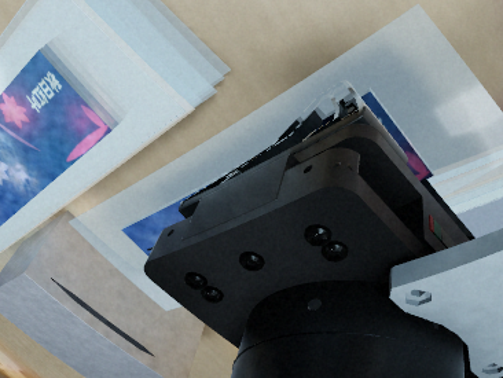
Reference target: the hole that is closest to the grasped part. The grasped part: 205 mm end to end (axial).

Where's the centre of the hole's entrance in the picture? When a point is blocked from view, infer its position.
(103, 320)

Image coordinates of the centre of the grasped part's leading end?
(117, 269)

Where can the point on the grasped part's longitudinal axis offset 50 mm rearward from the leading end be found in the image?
(182, 242)

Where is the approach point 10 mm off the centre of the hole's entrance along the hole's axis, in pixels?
(113, 316)

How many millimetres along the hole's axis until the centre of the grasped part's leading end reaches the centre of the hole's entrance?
29.2 mm

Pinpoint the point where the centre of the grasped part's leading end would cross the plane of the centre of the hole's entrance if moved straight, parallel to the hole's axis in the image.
(89, 283)

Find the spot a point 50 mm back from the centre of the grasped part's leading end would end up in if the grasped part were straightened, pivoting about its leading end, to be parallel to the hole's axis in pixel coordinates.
(177, 238)

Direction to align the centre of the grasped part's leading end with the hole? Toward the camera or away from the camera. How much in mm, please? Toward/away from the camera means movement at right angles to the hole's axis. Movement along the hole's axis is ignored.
Toward, 3.3 mm

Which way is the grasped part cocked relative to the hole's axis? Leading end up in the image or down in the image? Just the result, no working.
Up

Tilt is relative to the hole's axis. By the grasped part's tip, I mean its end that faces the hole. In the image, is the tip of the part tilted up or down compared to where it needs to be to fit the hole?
up

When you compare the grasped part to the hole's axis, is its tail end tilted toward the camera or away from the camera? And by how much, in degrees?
Away, 2 deg

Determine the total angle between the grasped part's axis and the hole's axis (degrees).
4 deg
